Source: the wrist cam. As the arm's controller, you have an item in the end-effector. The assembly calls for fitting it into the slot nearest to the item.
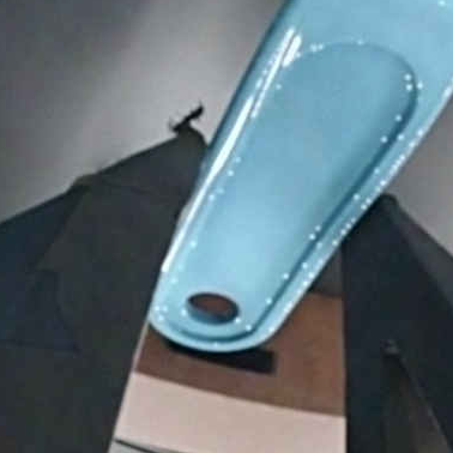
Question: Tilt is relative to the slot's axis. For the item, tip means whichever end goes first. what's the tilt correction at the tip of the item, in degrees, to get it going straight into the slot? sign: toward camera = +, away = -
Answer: -3.0°

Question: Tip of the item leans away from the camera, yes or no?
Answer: No

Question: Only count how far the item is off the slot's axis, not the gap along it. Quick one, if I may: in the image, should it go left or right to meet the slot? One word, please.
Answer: right

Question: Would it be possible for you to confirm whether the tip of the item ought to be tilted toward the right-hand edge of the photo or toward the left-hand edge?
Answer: It ought to be tilted toward the right-hand edge.

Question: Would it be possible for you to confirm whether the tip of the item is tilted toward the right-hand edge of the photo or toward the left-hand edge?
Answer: It is tilted toward the left-hand edge.

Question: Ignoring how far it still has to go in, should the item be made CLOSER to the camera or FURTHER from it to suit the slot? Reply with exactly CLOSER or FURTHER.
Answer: FURTHER

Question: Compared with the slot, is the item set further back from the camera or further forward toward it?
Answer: Further forward

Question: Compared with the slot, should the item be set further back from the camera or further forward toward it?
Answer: Further back
